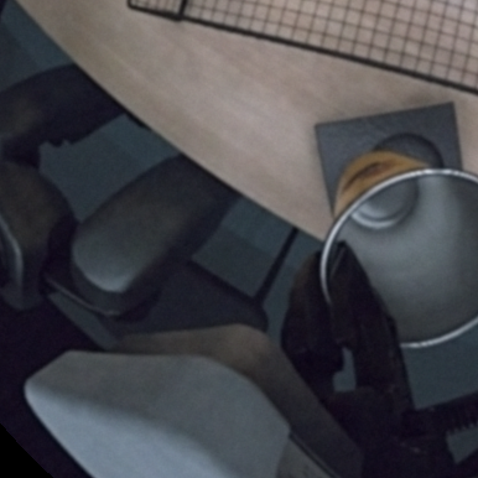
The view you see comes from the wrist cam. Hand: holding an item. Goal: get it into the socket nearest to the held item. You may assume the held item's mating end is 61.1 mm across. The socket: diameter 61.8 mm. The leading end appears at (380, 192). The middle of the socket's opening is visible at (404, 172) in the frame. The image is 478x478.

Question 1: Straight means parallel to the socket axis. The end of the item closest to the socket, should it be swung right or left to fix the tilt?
It should be swung right.
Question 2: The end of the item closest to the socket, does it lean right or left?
It leans left.
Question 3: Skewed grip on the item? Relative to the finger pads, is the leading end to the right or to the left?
left
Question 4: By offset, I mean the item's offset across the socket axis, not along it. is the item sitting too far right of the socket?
no
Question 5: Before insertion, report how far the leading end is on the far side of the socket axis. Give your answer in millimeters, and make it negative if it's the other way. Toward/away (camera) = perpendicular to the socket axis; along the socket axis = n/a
3.7
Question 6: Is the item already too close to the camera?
No
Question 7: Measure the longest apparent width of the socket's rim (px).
80
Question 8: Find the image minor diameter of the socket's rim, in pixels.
76
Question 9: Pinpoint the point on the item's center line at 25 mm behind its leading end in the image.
(387, 203)
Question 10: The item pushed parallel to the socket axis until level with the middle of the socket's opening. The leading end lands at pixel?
(379, 182)
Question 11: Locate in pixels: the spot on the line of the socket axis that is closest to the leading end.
(408, 181)
